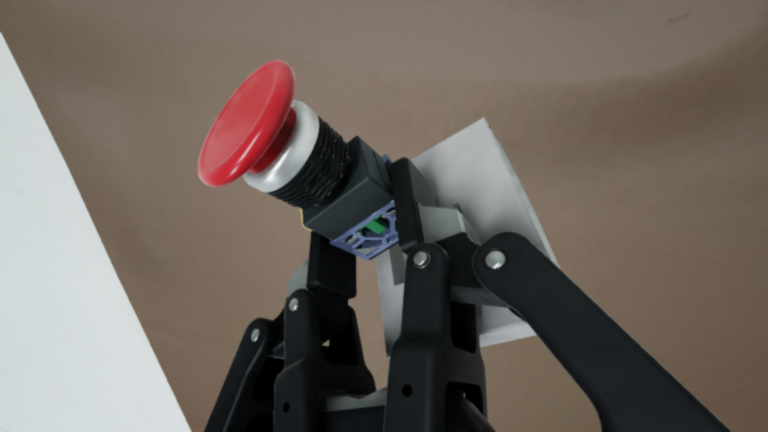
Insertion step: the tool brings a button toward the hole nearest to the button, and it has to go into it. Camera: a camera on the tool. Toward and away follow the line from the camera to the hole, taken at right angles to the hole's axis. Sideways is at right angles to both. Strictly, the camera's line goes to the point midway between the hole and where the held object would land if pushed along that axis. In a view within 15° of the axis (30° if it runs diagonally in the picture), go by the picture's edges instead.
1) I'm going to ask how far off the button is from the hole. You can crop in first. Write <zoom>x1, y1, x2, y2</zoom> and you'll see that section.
<zoom>200, 20, 530, 350</zoom>
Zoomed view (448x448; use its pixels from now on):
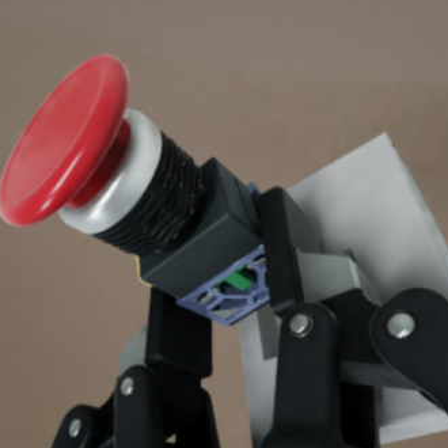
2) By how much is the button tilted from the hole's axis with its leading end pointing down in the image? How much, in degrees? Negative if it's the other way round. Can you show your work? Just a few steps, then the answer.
Leading end at (264, 275)
50 mm back along its center line: (150, 199)
If it were straight, that would be at (150, 200)
The difference has a component of 1.1 px up in the image
At about 4.05 px/mm, that's 1.1 / 4.05 = 0.3 mm
Its tail end leans asin(0.3 / 50) = 0° that way
Final answer: 0
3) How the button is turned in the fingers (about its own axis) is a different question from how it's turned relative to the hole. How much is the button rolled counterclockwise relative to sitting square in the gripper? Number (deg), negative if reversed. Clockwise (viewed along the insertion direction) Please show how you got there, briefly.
Across its leading end, its midline runs from (224, 300) to (307, 247)
Square in the fingers, that would run from (223, 294) to (309, 254)
So it's rolled about 9° counterclockwise
Final answer: 9
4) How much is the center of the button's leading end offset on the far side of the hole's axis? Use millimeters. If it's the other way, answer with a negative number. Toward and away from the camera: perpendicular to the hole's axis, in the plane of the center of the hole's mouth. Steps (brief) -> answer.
Leading end at (264, 275), hole at (307, 304)
Gap along the axis ≈ 1.4 mm
Pushed straight in, it lands at (266, 277)
Its miss has a component of 48.9 px farther from the camera
Scale that way ≈ 2.46 px/mm
Offset = 48.9 / 2.46 = 19.9 mm
Final answer: 19.9
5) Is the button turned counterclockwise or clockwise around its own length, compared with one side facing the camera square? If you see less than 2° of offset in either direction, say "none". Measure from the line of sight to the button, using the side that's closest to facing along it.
clockwise
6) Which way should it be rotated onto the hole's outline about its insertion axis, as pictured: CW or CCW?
CW
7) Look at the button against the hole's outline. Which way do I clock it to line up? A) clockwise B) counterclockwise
A
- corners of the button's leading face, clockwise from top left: (219, 277), (297, 224), (318, 273), (231, 327)
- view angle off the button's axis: 43°
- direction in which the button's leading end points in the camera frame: [0.59, 0.39, 0.71]
